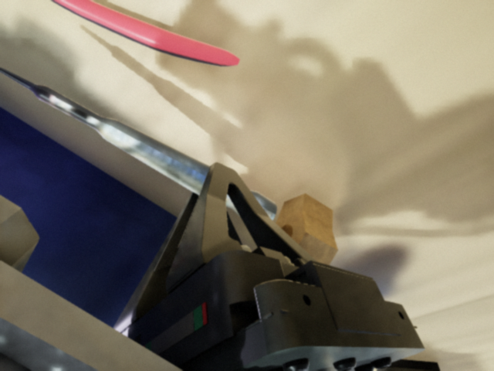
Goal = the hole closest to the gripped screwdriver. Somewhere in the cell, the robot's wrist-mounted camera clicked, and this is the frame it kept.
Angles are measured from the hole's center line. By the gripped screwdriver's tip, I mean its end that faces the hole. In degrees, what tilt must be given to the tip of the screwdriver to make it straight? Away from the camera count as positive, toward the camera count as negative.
-6.0°
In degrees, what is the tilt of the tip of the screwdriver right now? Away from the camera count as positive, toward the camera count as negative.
+6.0°
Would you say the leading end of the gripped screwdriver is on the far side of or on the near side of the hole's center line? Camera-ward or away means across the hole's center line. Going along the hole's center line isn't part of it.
near side
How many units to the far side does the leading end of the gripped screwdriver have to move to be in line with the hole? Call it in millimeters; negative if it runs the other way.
9.7
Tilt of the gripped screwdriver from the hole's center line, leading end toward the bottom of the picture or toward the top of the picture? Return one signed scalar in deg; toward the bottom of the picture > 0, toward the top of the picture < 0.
-0.8
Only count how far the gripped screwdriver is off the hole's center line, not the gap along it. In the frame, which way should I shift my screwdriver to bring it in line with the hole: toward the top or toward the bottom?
bottom
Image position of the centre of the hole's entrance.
[282, 237]
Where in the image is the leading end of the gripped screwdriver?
[267, 214]
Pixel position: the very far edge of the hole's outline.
[276, 234]
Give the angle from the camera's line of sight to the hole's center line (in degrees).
61.0
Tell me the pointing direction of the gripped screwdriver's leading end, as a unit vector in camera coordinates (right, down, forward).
[0.79, 0.46, 0.41]
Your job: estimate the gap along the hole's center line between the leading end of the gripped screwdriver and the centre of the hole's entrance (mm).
21.7
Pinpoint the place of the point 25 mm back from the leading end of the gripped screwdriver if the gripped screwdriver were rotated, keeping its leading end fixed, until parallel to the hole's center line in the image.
[232, 195]
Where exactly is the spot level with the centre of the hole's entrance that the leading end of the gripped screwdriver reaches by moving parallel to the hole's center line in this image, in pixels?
[295, 230]
